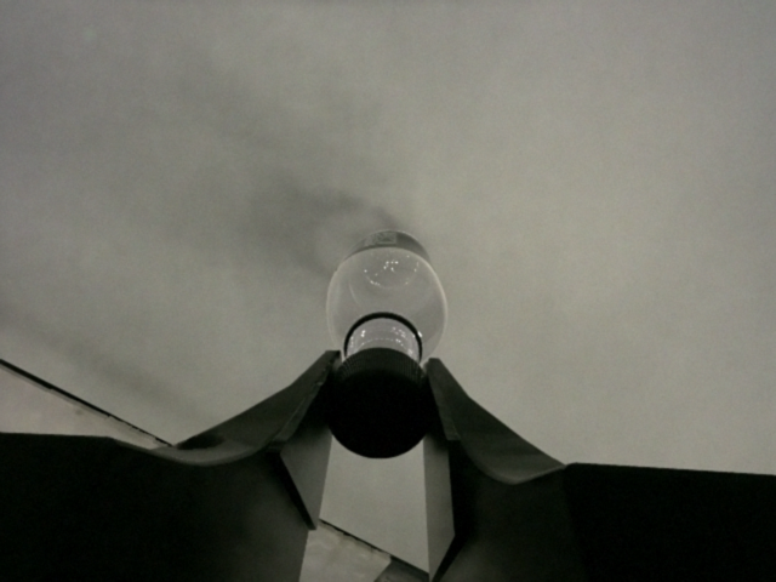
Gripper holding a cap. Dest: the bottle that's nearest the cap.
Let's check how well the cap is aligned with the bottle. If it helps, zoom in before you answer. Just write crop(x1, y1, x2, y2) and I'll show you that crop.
crop(290, 250, 490, 450)
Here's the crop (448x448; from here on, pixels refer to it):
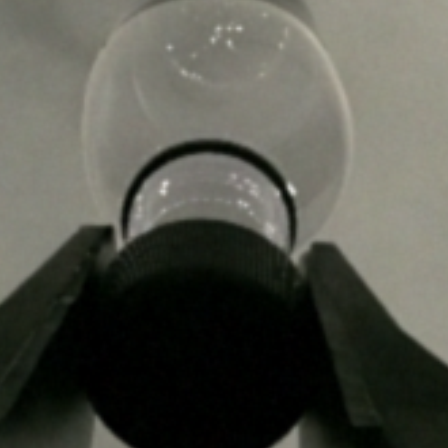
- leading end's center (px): (202, 315)
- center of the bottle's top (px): (206, 263)
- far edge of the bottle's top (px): (201, 331)
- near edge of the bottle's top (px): (211, 192)
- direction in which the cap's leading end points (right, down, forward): [0.03, -0.34, 0.94]
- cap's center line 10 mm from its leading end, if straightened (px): (200, 355)
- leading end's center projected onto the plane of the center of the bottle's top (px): (207, 241)
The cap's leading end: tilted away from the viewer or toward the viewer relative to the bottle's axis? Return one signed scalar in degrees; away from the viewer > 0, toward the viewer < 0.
-2
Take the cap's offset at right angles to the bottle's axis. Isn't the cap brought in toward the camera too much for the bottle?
Yes
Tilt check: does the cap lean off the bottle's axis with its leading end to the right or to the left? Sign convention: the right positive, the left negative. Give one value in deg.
1
